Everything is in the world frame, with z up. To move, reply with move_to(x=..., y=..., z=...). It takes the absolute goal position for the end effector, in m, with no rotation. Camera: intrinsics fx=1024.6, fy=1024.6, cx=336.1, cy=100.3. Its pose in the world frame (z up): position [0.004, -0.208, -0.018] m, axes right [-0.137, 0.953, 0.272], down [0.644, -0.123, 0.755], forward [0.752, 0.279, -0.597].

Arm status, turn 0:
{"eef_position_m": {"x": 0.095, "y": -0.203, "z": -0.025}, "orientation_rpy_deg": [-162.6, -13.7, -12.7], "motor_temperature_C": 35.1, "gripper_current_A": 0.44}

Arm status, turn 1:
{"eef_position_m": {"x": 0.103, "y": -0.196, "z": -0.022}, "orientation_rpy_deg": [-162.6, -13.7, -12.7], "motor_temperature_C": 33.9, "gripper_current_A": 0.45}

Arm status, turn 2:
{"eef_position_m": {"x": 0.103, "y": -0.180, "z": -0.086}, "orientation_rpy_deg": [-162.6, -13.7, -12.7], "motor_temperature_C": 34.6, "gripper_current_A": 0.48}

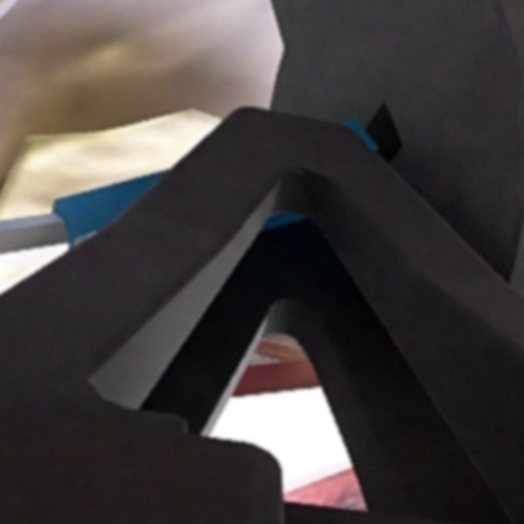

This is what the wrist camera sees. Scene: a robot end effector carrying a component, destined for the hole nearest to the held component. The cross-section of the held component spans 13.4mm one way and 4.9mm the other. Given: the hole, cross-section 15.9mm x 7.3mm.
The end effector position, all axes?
{"x": 0.103, "y": -0.180, "z": -0.086}

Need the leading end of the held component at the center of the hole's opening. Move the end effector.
move_to(x=0.105, y=-0.177, z=-0.088)

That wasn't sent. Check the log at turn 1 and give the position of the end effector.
{"x": 0.103, "y": -0.196, "z": -0.022}
